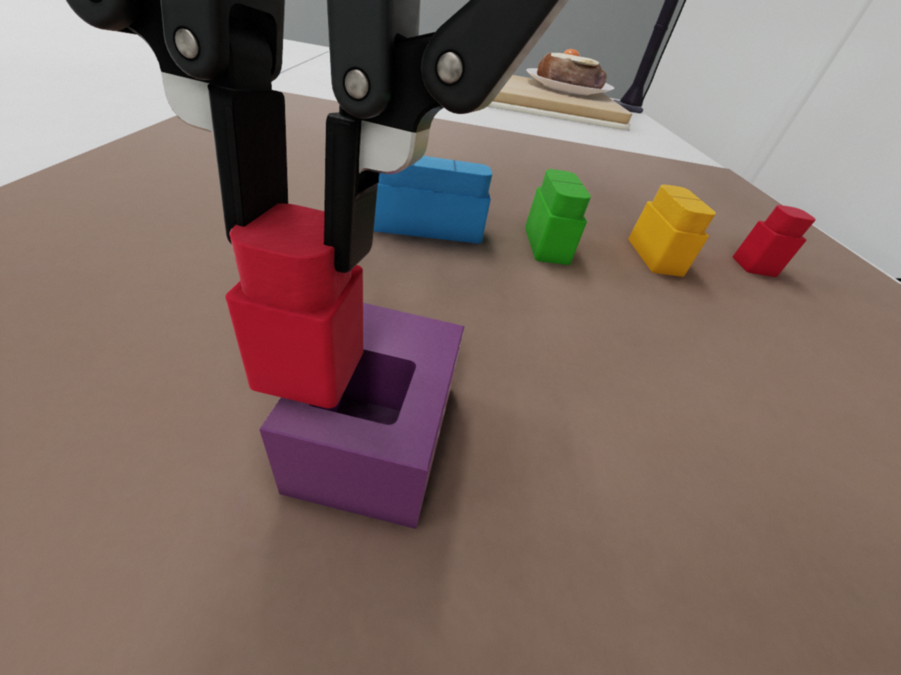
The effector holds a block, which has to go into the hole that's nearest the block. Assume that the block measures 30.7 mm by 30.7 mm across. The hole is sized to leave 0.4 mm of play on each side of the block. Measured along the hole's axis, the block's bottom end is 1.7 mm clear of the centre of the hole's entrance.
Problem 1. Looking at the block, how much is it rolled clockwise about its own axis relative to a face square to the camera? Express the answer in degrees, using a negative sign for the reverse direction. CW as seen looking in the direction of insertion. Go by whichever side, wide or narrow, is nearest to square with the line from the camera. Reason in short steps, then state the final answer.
Across its lower end, its midline runs from [269, 358] to [351, 377]
Square to the camera, that would run from [263, 374] to [353, 362]
So it's rolled about 29° clockwise
=> 29

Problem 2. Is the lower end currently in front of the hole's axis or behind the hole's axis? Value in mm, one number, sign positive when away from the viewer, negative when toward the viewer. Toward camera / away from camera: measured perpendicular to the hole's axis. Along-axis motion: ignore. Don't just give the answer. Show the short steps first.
Lower end at [310, 367], hole at [365, 381]
Gap along the axis ≈ 1.7 mm
Pushed straight in, it lands at [310, 371]
Its miss has a component of 15.4 px away from the viewer
Scale that way ≈ 2.04 px/mm
Offset = 15.4 / 2.04 = 7.5 mm
=> 7.5

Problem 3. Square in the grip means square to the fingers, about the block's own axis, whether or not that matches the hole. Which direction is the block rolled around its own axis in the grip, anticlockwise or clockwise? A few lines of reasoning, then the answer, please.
Across its lower end, its midline runs from [269, 358] to [351, 377]
Square in the fingers, that would run from [269, 357] to [351, 378]
So it's rolled about 2° anticlockwise
=> Anticlockwise

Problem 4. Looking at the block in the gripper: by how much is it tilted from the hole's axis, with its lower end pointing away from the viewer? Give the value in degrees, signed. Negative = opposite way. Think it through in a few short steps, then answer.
Lower end at [310, 367]
50 mm back along its center line: [295, 244]
If it were straight, that would be at [293, 243]
The difference has a component of 1.2 px toward the viewer
At about 1.83 px/mm, that's 1.2 / 1.83 = 0.7 mm
Its tail end leans asin(0.7 / 50) = 1° that way, so its lower end points away from the viewer
=> 1

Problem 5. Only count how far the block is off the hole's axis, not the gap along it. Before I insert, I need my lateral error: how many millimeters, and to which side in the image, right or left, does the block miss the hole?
18.8 mm, left

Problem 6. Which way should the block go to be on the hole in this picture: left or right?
right

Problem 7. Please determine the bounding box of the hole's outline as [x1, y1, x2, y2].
[304, 344, 417, 426]

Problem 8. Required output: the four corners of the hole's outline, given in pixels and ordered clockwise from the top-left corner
[340, 344], [417, 362], [394, 426], [304, 404]

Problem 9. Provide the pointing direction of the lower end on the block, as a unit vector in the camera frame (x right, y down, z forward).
[-0.16, 0.73, 0.66]

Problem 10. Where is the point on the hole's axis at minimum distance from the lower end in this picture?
[365, 378]
